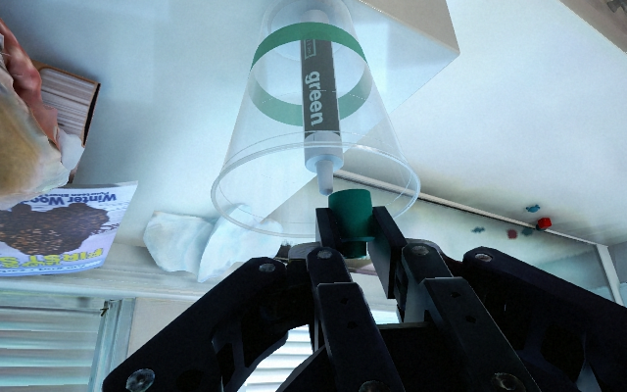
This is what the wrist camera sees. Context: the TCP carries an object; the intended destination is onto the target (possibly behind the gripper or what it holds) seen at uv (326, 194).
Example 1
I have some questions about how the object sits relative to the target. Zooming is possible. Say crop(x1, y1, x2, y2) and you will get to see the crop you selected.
crop(310, 160, 410, 260)
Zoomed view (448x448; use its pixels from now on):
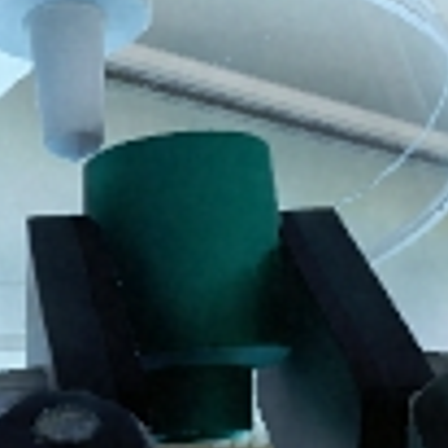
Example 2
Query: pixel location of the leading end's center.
[174, 153]
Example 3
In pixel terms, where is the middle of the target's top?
[74, 157]
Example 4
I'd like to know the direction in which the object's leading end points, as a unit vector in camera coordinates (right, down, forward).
[-0.05, -0.96, 0.27]
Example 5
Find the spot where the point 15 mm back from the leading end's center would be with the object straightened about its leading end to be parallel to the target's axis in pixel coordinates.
[188, 298]
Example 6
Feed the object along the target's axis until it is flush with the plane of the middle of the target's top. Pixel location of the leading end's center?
[173, 140]
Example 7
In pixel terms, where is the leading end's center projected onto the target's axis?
[75, 170]
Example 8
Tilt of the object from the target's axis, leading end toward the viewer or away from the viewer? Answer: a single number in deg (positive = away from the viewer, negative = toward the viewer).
-11
